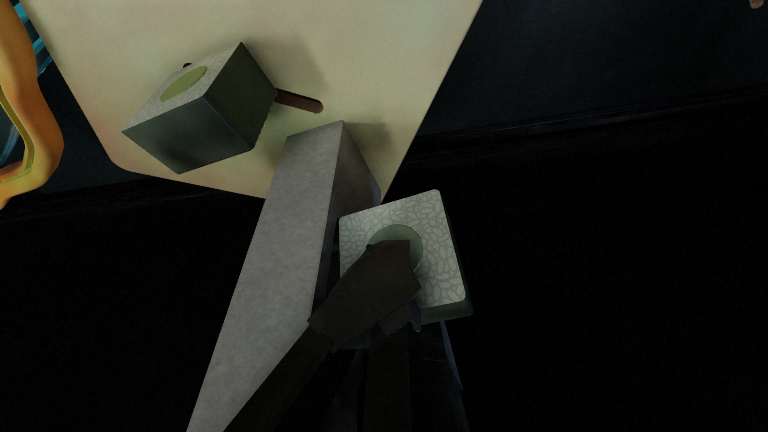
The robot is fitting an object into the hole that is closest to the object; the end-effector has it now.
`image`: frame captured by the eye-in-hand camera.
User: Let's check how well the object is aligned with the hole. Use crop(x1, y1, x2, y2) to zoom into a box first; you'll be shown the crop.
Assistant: crop(290, 170, 490, 370)
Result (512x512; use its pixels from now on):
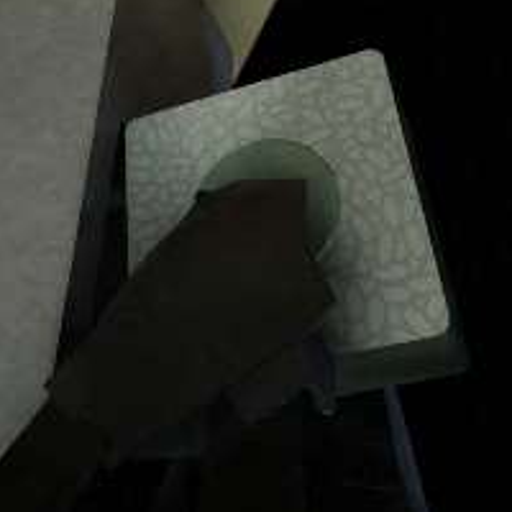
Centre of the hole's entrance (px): (140, 274)
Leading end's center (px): (162, 269)
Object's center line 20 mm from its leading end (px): (298, 237)
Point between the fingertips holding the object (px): (287, 216)
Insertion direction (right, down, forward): [-0.94, 0.18, 0.28]
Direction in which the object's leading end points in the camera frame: [-0.93, 0.27, 0.24]
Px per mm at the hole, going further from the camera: 3.1
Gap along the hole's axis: 3.6 mm
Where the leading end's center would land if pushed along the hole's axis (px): (138, 273)
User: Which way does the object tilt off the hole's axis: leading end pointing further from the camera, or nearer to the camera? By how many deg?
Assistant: 1° nearer
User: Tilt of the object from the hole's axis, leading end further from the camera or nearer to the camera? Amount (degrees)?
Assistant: 1° nearer
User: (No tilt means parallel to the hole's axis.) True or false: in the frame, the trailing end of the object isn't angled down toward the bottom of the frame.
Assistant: True
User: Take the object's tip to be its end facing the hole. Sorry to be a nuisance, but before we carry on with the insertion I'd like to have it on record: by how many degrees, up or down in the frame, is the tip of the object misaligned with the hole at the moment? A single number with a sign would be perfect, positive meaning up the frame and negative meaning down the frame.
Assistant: -5°
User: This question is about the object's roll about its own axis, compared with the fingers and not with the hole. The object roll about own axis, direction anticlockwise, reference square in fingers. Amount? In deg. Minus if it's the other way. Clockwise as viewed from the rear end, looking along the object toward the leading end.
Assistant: 2
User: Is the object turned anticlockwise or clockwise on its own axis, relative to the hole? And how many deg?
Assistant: 7° anticlockwise
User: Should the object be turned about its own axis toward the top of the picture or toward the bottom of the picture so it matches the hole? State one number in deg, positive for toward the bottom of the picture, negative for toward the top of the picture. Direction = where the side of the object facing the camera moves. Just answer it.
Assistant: -7
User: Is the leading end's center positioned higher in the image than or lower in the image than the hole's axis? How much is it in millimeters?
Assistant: 0.3 mm higher
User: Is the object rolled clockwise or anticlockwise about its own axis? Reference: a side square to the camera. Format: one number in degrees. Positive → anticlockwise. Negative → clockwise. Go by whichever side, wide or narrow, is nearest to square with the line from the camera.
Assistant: -23
